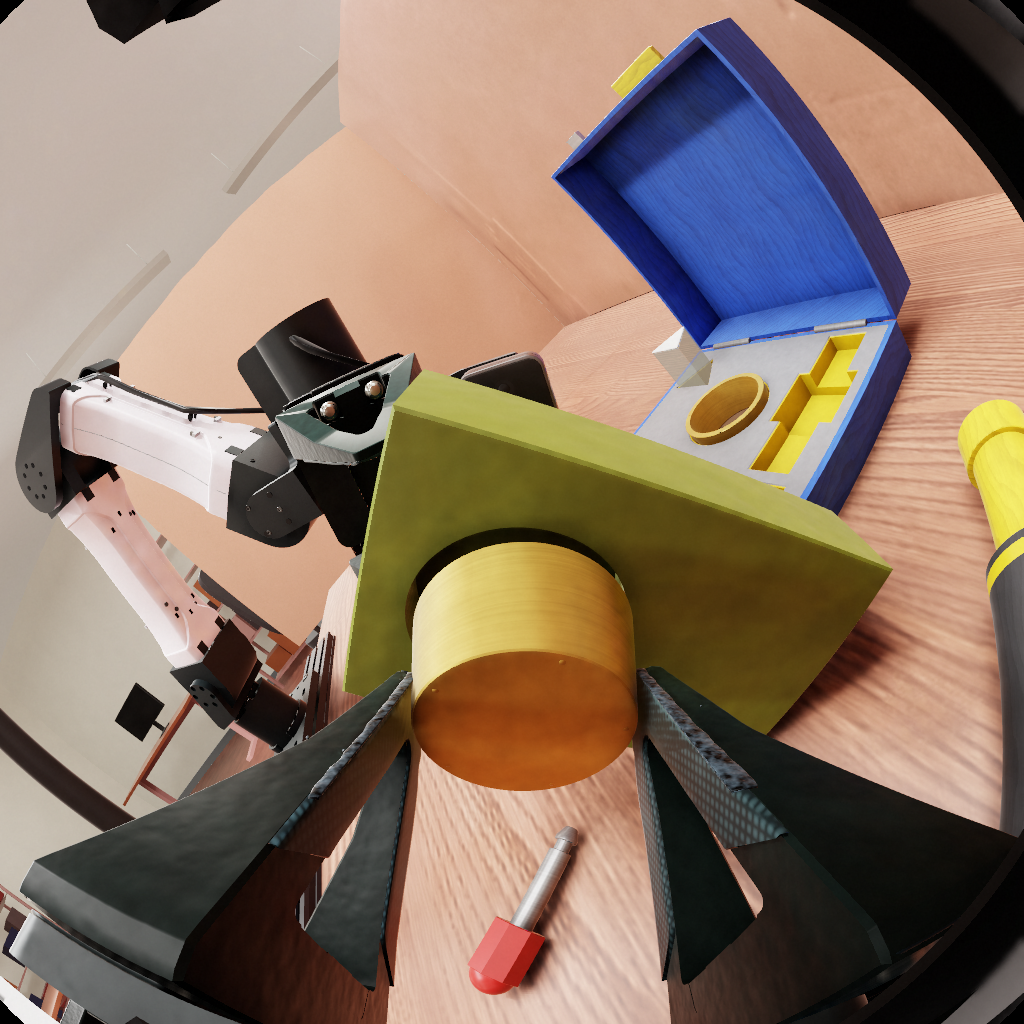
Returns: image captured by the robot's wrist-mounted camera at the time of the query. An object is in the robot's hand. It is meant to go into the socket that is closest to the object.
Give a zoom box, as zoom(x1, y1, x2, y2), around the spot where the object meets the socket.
zoom(190, 370, 670, 850)
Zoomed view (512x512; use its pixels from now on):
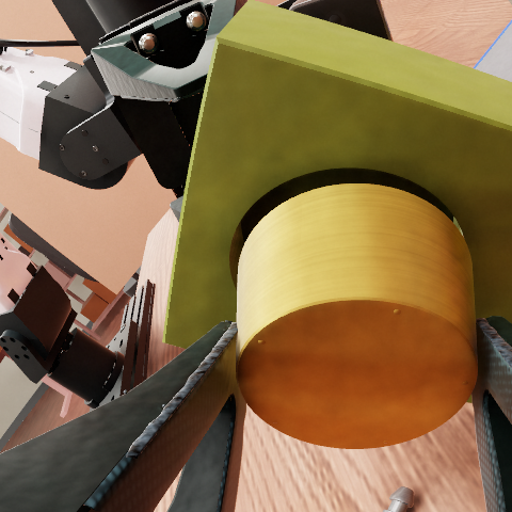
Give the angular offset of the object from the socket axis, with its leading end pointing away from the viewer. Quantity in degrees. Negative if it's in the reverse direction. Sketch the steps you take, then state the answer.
If it were straight, the object would be seen about 42° from end-on
It's seen about 40° from end-on
Its back end leans 42 - 40 = 2° toward the viewer, so its leading end points away from the viewer
So: 2
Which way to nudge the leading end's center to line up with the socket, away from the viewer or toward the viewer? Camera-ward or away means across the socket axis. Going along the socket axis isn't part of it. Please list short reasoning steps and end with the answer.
Leading end at [355, 285], socket at [348, 272]
Gap along the axis ≈ 8.6 mm
Pushed straight in, it lands at [354, 260]
Its miss has a component of 11.6 px toward the viewer
Scale that way ≈ 3.31 px/mm
Offset = 11.6 / 3.31 = 3.5 mm
So: Away
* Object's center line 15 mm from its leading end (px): [356, 334]
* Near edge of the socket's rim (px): [344, 167]
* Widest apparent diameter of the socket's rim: 237 px
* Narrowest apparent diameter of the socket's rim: 181 px
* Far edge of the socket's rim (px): [350, 350]
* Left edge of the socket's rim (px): [230, 273]
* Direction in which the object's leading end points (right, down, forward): [0.01, -0.42, 0.91]
